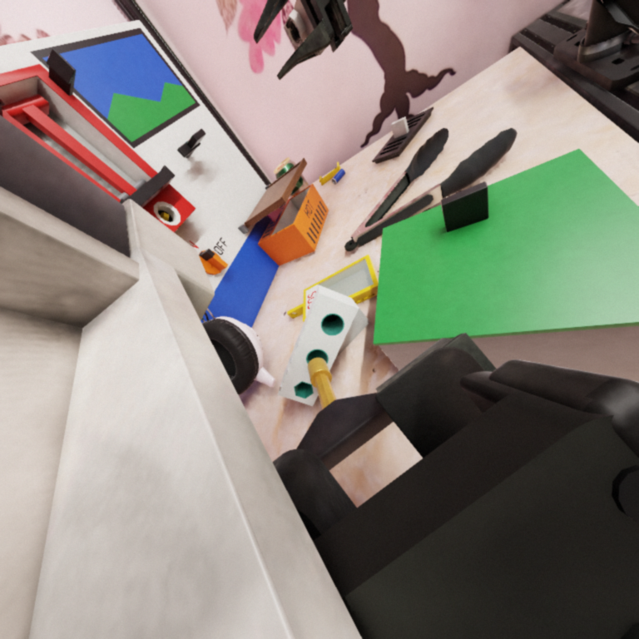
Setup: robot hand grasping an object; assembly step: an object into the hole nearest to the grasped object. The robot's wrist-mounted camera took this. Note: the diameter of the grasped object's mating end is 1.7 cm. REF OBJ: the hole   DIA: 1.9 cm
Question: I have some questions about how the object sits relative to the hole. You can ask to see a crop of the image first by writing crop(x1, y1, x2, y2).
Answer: crop(260, 320, 360, 420)
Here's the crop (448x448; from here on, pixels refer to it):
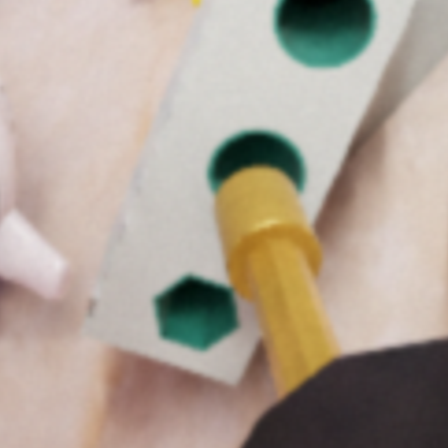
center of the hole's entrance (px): [257, 174]
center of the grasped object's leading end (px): [254, 200]
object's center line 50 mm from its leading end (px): [310, 374]
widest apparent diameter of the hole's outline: 89 px
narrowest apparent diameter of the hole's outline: 80 px
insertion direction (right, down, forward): [0.00, -0.31, 0.95]
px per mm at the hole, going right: 4.7
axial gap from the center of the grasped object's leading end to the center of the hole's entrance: 14 mm
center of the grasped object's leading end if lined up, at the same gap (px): [256, 208]
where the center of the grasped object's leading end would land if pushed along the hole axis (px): [254, 167]
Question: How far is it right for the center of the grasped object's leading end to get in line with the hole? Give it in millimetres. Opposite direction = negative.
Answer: 0
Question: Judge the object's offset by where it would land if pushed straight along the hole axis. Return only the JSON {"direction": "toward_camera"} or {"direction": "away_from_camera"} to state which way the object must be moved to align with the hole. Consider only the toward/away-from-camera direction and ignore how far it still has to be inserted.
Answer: {"direction": "away_from_camera"}
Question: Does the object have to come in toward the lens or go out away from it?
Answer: out
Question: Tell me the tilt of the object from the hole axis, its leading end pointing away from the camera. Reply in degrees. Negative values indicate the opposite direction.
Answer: 0.3
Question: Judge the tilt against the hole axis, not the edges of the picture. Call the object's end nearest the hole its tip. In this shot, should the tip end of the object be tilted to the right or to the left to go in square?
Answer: It should be tilted to the right.
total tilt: 10.0 deg
